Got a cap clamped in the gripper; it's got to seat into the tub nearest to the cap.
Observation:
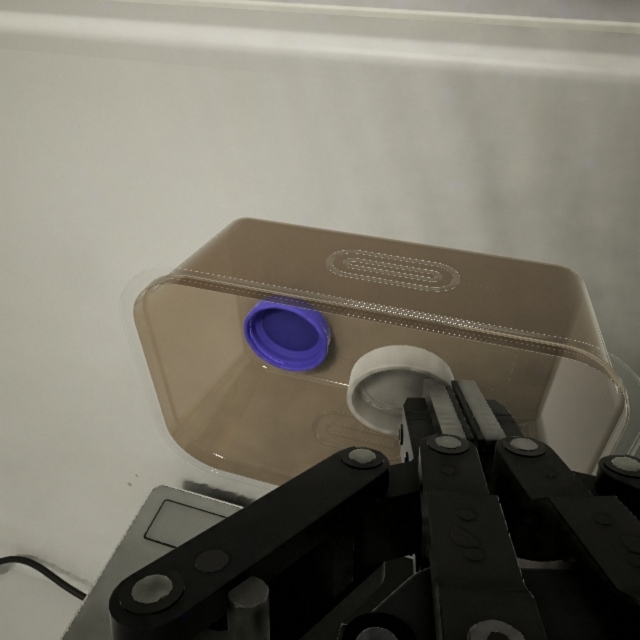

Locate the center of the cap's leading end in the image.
(401, 380)
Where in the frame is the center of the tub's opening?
(351, 428)
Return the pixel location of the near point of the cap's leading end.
(413, 345)
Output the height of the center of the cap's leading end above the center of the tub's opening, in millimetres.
7.9 mm
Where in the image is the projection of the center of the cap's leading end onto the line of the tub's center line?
(345, 445)
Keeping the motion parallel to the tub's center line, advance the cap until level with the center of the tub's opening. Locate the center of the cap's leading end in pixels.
(406, 362)
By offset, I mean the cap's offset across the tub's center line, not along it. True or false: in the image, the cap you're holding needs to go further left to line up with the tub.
True
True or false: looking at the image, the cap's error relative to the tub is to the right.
True
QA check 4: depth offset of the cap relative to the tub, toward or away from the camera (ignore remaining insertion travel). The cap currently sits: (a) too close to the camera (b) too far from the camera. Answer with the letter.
a
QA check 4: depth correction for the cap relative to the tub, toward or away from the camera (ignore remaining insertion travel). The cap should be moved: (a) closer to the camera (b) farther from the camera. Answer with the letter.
b
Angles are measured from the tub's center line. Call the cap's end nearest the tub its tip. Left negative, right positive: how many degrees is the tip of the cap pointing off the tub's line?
-10°
